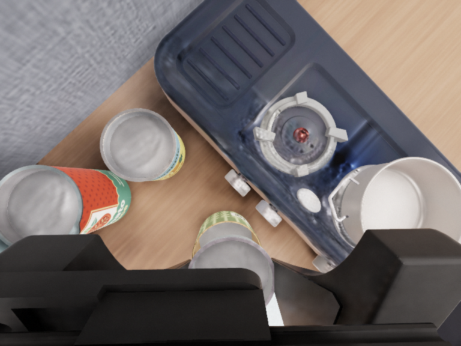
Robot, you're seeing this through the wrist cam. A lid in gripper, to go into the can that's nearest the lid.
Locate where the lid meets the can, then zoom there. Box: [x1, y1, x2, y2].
[150, 206, 290, 346]
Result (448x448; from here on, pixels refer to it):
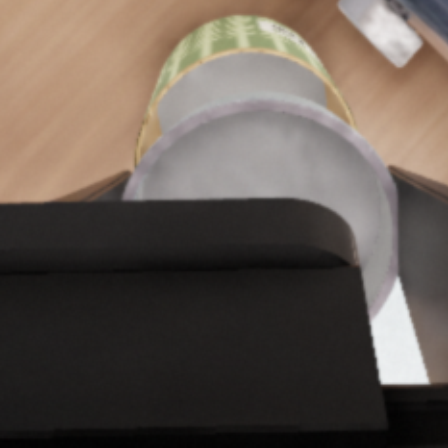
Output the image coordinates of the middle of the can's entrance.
(249, 161)
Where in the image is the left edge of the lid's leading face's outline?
(138, 227)
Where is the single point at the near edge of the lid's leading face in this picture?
(241, 91)
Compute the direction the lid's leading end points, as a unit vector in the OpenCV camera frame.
[-0.02, -0.08, 1.00]
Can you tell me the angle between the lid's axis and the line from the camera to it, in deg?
32
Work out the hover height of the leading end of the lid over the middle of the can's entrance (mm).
24
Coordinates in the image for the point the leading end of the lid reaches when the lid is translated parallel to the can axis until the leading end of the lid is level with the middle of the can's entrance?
(253, 166)
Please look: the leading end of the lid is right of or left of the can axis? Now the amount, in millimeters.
1 mm right
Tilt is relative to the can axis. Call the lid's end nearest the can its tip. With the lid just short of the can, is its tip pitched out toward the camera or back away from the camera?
Out toward the camera
